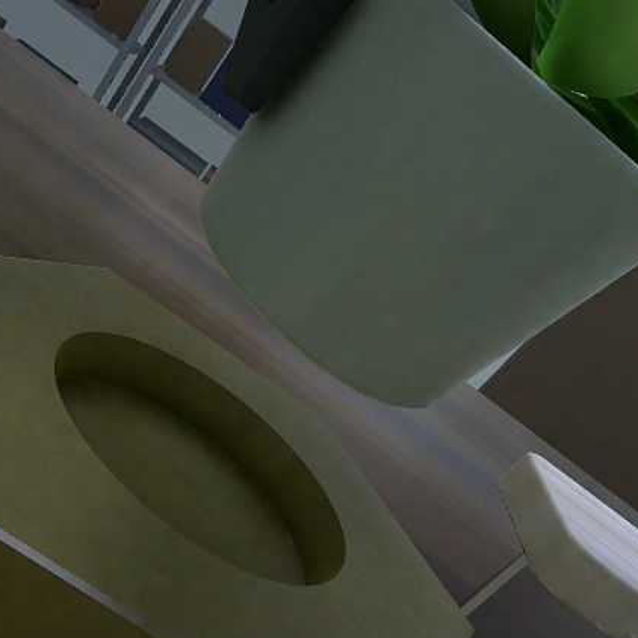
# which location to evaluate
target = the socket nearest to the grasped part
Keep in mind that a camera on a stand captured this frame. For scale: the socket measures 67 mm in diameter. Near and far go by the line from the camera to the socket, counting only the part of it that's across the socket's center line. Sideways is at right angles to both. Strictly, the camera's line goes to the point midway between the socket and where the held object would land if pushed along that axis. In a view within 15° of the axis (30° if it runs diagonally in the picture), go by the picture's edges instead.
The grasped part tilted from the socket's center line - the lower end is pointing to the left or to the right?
left
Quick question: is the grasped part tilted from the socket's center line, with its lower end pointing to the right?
no
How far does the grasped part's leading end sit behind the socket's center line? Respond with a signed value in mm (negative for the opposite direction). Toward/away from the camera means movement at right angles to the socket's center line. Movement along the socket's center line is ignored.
+18.9
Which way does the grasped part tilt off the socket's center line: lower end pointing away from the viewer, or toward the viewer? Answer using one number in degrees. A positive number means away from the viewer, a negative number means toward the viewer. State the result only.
+6
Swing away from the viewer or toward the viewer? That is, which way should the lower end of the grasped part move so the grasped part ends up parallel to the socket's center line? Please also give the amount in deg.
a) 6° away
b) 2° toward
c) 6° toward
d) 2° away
c
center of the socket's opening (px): [206, 446]
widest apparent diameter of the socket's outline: 359 px
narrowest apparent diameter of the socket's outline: 142 px
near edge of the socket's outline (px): [152, 512]
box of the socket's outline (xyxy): [54, 331, 345, 586]
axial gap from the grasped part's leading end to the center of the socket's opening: 30.8 mm
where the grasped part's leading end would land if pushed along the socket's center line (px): [221, 413]
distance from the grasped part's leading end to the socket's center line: 19.0 mm
